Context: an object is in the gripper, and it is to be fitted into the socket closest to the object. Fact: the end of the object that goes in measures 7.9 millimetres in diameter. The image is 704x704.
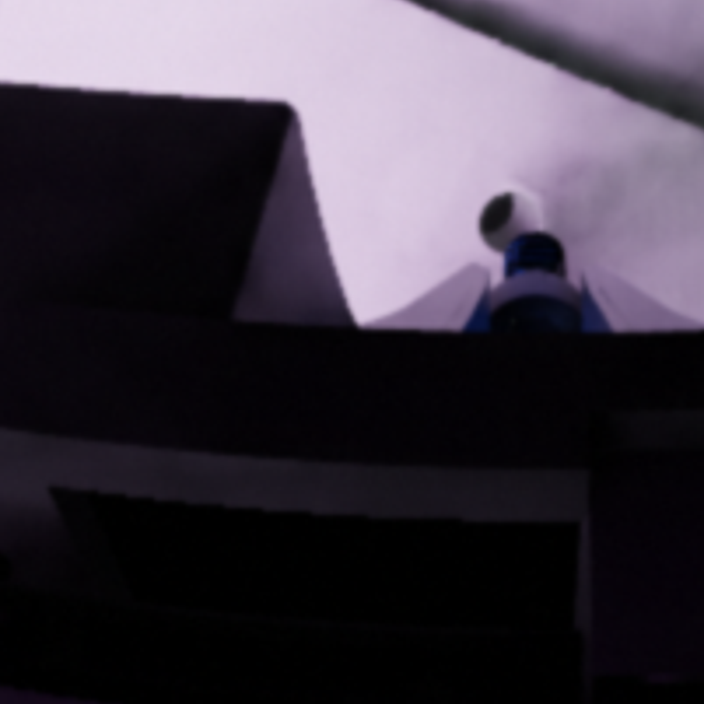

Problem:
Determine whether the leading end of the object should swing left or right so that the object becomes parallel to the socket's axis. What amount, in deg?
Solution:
Left, 16.7°
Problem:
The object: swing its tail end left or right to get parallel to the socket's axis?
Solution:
Right
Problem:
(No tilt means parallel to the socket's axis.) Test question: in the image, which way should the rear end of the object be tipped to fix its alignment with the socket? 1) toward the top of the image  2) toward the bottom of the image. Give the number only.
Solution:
1
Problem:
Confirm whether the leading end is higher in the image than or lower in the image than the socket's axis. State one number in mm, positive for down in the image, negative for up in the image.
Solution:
3
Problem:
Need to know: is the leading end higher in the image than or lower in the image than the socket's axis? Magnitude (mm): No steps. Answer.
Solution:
Lower, 3 mm
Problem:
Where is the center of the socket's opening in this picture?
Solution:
[510, 223]
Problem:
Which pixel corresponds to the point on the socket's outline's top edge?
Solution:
[510, 192]
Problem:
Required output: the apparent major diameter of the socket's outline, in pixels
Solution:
63 px
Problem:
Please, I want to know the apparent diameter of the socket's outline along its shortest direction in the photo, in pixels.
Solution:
59 px
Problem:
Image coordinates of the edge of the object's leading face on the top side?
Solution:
[534, 229]
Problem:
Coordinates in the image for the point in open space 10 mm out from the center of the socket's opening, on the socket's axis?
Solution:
[532, 238]
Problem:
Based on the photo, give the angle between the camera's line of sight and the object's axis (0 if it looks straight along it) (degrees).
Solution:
21.0°
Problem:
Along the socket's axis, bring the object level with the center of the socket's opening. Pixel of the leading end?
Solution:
[516, 243]
